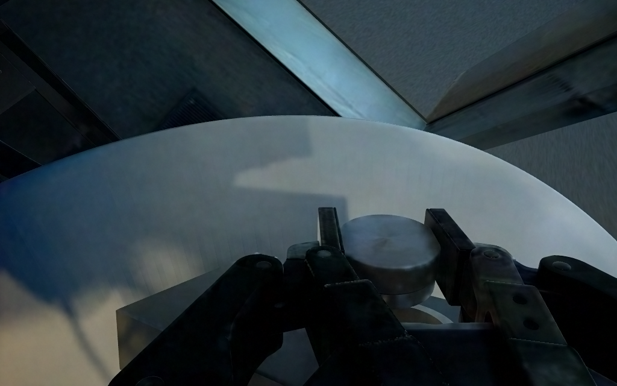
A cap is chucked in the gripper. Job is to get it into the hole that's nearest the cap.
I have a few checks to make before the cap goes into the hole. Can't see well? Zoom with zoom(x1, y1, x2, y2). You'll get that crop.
zoom(290, 136, 540, 386)
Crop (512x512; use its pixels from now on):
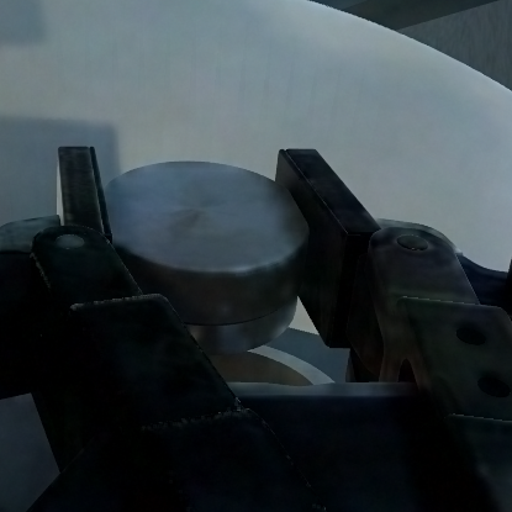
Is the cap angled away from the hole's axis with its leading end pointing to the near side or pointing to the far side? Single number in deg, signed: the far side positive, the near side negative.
14
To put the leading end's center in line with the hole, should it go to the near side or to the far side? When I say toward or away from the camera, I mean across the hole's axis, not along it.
far side
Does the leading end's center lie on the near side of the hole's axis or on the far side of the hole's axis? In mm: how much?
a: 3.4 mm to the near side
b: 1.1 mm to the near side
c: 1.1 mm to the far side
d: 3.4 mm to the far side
a
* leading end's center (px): (194, 289)
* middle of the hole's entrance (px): (217, 390)
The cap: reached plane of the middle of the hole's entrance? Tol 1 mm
no
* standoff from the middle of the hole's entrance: 22.0 mm
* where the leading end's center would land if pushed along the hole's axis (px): (187, 394)
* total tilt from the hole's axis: 14°
